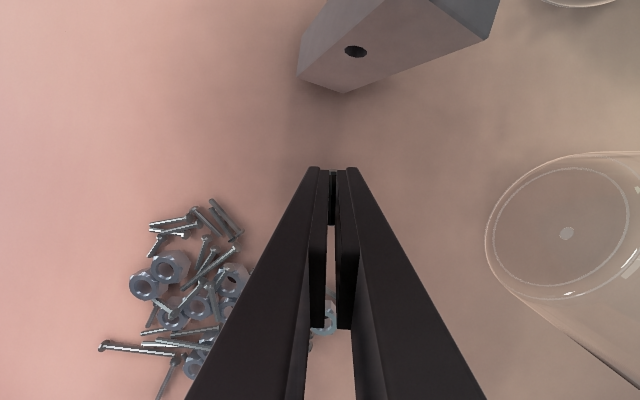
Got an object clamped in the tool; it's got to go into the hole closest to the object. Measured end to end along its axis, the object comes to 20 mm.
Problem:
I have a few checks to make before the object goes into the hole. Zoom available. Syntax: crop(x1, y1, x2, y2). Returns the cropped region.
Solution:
crop(220, 0, 480, 260)
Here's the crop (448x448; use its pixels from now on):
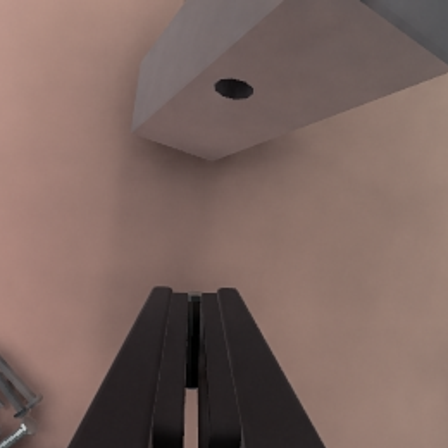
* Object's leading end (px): (194, 290)
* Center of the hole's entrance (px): (233, 89)
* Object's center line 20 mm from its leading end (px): (191, 387)
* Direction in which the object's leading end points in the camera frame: [0.03, -1.00, -0.04]
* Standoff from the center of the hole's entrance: 35.0 mm
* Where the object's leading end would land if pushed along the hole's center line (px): (231, 100)
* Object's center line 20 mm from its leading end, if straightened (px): (176, 381)
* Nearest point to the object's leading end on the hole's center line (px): (194, 291)
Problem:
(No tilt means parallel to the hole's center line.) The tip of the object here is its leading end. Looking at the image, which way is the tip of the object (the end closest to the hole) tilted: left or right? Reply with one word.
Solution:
left
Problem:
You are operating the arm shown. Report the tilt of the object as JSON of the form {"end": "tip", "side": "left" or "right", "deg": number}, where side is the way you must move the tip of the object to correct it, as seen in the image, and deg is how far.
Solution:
{"end": "tip", "side": "right", "deg": 9.5}
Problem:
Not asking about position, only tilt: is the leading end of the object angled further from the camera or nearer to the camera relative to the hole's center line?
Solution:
Further
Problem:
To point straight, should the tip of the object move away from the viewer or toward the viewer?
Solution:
toward
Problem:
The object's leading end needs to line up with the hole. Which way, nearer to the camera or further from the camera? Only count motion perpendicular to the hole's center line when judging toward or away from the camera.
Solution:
Nearer
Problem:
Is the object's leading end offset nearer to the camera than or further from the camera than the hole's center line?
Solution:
Further
